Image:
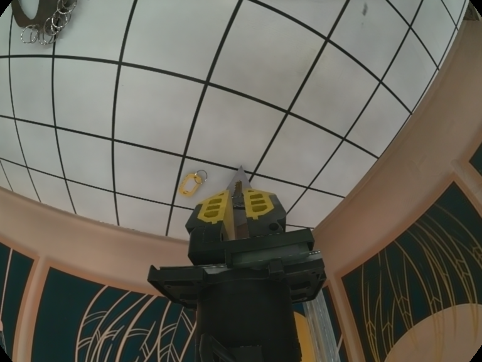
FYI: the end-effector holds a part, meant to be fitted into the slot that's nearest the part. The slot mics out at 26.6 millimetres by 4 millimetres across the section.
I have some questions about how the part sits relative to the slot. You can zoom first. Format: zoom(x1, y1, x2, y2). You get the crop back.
zoom(200, 140, 300, 240)
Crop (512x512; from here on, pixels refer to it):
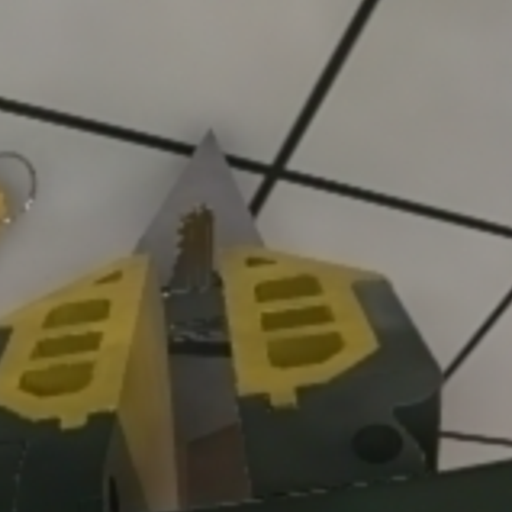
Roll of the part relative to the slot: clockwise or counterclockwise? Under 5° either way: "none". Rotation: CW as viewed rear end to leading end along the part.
counterclockwise
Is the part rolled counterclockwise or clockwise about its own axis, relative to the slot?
counterclockwise
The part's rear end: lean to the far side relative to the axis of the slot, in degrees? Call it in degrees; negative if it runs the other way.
-17
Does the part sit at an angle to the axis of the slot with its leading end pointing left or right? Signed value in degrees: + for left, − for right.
0
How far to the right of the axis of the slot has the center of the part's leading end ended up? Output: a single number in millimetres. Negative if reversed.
0
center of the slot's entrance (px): (194, 348)
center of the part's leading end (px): (194, 335)
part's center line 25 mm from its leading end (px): (193, 281)
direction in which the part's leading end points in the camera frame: [-0.01, 0.51, 0.86]
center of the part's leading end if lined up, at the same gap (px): (194, 333)
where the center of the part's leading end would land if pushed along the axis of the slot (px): (194, 350)
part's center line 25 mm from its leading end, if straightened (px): (194, 249)
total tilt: 17°
